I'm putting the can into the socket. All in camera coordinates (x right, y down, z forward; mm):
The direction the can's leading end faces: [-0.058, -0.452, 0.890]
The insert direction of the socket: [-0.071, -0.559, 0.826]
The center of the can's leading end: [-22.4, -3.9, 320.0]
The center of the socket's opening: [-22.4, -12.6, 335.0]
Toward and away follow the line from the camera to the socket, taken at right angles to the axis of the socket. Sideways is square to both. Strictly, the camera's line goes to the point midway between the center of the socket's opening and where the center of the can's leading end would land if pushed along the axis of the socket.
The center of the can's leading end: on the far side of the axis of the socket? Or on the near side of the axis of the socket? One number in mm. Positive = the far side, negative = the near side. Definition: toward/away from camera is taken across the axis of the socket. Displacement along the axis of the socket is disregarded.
-1.2

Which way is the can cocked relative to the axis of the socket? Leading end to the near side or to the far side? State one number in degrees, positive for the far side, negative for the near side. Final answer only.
+7

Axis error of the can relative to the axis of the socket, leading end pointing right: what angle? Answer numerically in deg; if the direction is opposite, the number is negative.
+1

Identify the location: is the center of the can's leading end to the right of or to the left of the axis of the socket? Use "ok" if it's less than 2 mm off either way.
ok
